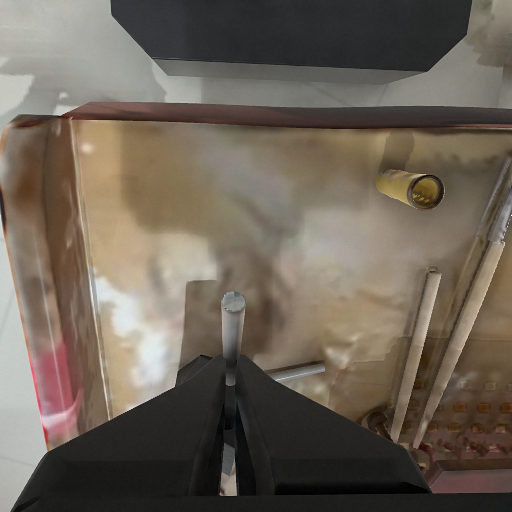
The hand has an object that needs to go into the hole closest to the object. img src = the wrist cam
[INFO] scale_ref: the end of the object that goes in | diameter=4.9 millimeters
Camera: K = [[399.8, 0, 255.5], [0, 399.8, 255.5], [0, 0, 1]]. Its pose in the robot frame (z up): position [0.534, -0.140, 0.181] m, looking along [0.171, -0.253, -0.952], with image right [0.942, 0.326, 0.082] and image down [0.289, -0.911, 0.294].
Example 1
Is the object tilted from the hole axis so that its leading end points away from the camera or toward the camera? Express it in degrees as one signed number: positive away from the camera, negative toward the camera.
4
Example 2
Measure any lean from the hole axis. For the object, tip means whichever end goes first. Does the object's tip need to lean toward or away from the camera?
It needs to lean toward the camera.
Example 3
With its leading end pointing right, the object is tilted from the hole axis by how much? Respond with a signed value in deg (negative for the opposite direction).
3
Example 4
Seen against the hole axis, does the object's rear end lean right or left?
Left
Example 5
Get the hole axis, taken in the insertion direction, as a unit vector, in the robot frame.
[0.20, -0.86, -0.47]
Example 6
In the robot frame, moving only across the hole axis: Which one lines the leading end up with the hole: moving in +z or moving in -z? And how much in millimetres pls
+z, 3.6 mm
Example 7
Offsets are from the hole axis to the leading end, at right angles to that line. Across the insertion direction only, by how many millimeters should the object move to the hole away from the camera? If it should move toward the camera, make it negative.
-3.9 mm
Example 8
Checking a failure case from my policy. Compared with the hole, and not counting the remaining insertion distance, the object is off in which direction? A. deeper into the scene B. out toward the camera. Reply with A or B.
A
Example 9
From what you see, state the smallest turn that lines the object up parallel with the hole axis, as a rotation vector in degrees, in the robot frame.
[-4, 1, -4]
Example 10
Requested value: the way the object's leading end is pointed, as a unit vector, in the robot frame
[0.26, -0.81, -0.52]
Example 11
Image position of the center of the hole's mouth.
(226, 417)
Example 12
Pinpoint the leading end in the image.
(230, 379)
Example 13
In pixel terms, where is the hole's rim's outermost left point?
(214, 415)
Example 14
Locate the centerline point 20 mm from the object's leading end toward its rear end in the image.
(231, 349)
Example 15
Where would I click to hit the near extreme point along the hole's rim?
(224, 429)
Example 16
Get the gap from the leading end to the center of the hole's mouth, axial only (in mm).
20.0 mm
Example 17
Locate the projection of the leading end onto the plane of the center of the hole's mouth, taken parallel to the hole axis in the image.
(225, 406)
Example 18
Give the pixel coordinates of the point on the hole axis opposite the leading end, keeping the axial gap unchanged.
(231, 391)
